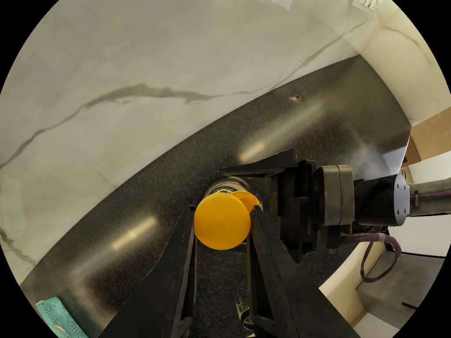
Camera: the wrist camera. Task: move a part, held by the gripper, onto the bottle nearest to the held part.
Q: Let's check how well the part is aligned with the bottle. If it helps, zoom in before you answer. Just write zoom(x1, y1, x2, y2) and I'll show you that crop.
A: zoom(160, 140, 290, 270)
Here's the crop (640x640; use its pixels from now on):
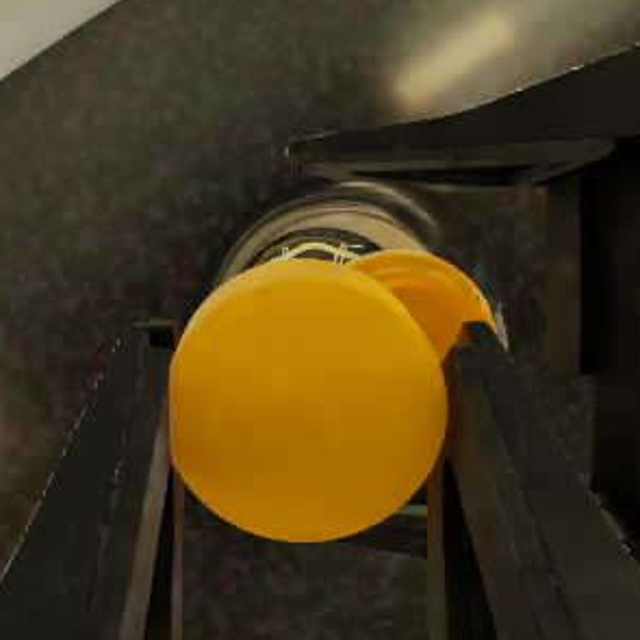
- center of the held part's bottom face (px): (302,384)
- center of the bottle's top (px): (411,355)
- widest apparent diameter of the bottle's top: 179 px
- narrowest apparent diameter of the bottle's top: 171 px
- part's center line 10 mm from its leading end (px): (305,411)
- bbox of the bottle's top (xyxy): [322, 267, 497, 443]
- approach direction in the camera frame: [-0.06, 0.20, 0.98]
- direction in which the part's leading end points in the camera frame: [-0.06, 0.02, 1.00]
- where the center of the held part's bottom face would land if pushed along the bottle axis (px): (297,371)
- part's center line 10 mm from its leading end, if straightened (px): (305,393)
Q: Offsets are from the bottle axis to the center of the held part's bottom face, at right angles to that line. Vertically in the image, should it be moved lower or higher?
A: Higher
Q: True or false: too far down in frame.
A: True
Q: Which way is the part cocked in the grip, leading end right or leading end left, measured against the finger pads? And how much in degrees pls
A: 0°
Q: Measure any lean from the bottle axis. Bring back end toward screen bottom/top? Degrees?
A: Toward screen top, 11°
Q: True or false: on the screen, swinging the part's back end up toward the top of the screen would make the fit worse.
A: False
